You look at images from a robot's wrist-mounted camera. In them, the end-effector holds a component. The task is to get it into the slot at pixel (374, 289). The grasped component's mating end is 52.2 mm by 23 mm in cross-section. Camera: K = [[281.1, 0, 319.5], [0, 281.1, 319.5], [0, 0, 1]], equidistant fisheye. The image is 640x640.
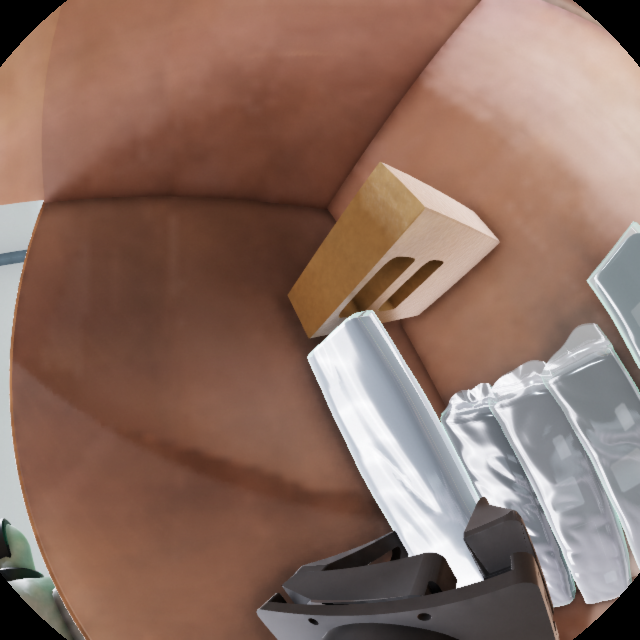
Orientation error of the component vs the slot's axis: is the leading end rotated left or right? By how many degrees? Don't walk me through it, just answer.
Left, 1.3°

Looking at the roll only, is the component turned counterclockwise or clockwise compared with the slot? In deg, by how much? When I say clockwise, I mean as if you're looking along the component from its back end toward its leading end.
Clockwise, 5.3°

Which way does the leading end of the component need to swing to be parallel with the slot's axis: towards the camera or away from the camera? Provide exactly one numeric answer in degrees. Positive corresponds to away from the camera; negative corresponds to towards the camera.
1.5

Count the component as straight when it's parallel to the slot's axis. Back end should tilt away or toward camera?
toward

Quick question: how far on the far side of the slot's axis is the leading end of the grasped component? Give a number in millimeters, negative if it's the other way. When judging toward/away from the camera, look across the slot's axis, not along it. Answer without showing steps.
20

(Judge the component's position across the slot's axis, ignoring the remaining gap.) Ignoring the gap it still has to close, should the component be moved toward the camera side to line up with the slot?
Yes
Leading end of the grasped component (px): (337, 335)
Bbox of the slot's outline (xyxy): [339, 256, 414, 317]
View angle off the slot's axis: 68.8°
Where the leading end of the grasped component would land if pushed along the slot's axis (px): (333, 327)
